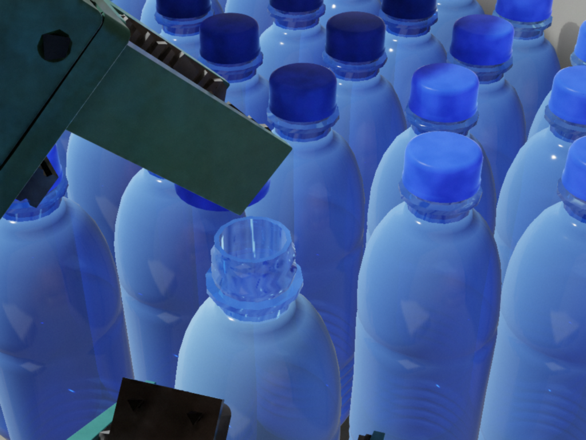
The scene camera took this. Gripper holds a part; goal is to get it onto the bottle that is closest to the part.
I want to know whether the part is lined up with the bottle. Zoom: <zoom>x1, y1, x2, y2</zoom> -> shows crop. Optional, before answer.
<zoom>120, 80, 350, 310</zoom>
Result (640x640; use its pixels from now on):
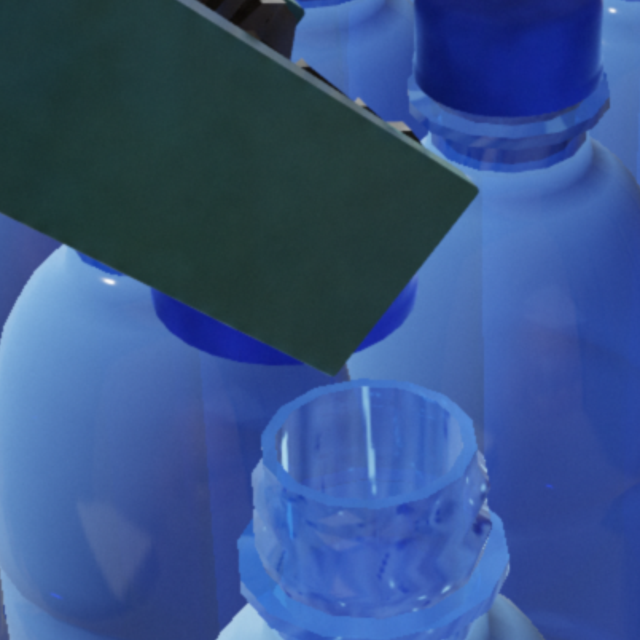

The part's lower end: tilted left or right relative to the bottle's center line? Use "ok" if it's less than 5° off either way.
ok

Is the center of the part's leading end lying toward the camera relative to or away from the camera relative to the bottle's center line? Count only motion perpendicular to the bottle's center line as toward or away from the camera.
away

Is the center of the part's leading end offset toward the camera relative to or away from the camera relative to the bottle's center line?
away

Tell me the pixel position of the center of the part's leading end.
(285, 288)

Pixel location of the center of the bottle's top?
(369, 441)

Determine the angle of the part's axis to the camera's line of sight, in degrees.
56

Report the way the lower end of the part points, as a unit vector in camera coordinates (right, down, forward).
[-0.02, 0.81, 0.59]

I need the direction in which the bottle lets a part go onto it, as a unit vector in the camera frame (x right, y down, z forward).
[0.00, 0.81, 0.58]

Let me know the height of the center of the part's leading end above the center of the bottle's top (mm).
16.5

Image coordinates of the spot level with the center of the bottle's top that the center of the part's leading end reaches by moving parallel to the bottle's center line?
(292, 410)

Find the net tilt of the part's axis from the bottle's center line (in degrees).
1
